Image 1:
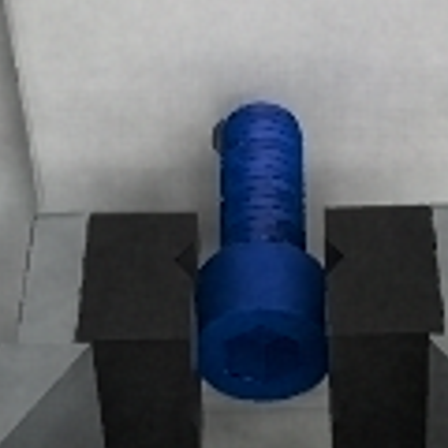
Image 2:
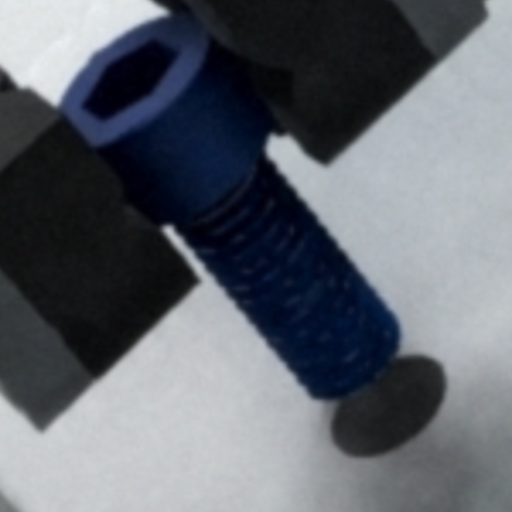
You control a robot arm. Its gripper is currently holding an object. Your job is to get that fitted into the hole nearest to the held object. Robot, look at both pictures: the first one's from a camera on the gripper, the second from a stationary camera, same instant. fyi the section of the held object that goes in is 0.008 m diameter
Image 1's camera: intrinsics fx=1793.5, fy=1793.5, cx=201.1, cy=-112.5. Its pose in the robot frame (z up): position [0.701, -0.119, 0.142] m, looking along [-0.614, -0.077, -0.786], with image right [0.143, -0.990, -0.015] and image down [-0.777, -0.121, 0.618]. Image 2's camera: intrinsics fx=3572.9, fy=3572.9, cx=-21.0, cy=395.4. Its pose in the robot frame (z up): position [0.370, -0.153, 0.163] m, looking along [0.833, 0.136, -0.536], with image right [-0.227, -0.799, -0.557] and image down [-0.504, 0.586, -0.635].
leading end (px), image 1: (261, 132)
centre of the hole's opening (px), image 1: (256, 140)
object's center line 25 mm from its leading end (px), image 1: (262, 328)
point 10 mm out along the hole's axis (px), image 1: (257, 214)
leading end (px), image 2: (355, 360)
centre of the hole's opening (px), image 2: (388, 405)
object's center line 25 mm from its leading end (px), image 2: (156, 112)
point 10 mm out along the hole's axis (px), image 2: (314, 311)
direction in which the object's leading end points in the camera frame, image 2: [0.58, 0.65, 0.49]
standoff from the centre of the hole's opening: 2.2 mm
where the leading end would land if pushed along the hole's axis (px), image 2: (371, 380)
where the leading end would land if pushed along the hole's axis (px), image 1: (261, 116)

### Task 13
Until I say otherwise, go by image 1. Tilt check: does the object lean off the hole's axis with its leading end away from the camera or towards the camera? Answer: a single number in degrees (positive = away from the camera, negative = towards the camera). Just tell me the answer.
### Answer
3

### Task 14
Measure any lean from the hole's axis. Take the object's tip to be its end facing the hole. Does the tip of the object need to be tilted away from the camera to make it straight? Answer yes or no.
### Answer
no

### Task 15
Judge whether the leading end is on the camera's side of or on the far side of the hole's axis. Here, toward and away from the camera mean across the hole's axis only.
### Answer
camera's side

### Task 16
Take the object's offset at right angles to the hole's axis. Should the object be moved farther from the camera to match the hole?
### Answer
Yes

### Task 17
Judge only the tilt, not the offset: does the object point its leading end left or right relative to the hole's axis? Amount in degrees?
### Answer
0°
